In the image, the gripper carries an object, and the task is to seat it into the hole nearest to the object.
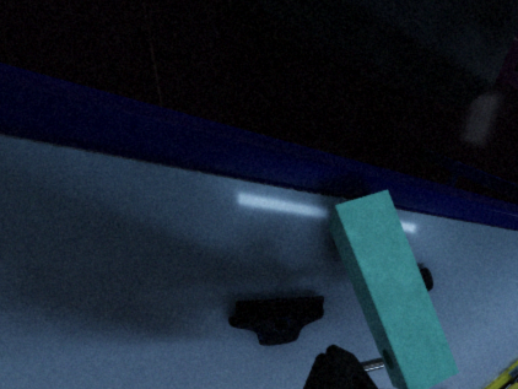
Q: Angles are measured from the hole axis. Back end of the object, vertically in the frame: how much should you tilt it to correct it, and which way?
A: 12°, down
